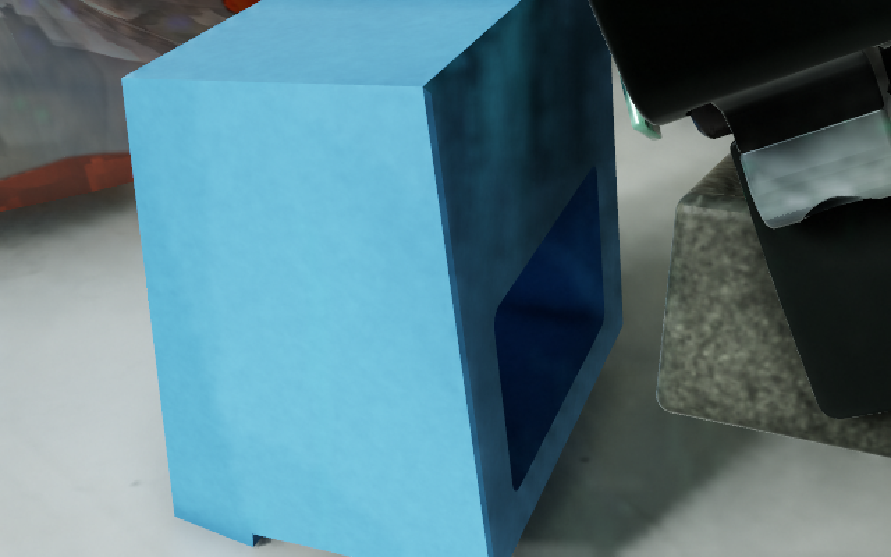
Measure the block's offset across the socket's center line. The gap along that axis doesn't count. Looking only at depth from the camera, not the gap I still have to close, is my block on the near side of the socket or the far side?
It's on the near side.
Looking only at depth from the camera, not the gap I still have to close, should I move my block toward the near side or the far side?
Toward the far side.
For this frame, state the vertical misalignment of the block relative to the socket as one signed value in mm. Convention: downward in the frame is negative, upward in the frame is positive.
+11.5 mm
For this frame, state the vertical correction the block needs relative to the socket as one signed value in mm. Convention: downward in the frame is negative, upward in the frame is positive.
-11.5 mm
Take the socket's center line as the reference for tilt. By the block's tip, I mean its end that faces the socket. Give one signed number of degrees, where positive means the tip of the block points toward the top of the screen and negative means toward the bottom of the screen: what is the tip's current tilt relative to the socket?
3
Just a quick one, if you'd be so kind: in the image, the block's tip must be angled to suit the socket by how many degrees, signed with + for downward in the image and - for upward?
+3°
